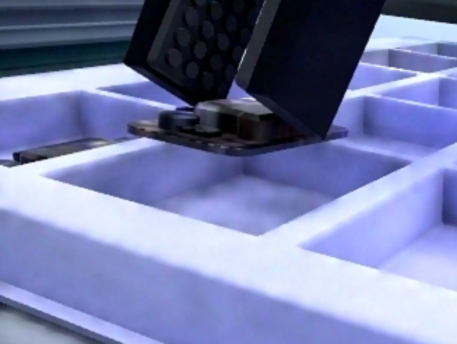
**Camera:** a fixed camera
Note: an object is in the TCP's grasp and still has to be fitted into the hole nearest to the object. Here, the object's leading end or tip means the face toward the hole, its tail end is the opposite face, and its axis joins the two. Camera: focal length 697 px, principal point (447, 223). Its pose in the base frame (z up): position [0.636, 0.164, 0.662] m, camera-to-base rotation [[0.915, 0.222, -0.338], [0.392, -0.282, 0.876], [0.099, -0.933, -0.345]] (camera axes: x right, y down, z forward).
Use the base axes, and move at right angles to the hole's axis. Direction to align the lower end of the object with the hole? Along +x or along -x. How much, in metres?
0.0001 m +x
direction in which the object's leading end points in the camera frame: [-0.13, 0.95, 0.28]

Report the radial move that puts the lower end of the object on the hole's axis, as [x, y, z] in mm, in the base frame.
[0.1, -0.2, 0.0]

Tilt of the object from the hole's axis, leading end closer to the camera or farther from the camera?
closer

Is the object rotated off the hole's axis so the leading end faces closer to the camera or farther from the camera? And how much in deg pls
3° closer
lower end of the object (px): (248, 133)
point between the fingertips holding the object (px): (232, 87)

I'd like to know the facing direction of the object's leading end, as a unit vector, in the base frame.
[0.00, -0.08, -1.00]
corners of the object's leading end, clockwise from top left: (116, 130), (254, 114), (355, 135), (238, 158)
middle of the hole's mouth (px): (247, 167)
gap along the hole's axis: 0.0068 m
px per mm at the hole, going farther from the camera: 1.4
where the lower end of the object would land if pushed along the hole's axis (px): (248, 166)
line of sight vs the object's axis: 80°
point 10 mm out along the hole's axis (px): (247, 117)

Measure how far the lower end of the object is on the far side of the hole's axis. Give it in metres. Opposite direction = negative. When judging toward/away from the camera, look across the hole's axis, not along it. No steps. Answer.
+0.0002

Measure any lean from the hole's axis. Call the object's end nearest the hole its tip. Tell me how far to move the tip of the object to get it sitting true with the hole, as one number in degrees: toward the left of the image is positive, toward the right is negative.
-3°

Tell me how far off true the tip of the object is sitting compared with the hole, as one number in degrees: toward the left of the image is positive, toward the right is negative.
3°

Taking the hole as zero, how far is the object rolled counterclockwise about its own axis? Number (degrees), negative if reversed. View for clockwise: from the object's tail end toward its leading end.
+1

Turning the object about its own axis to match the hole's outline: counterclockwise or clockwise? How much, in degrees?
1° clockwise
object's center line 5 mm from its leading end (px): (249, 108)
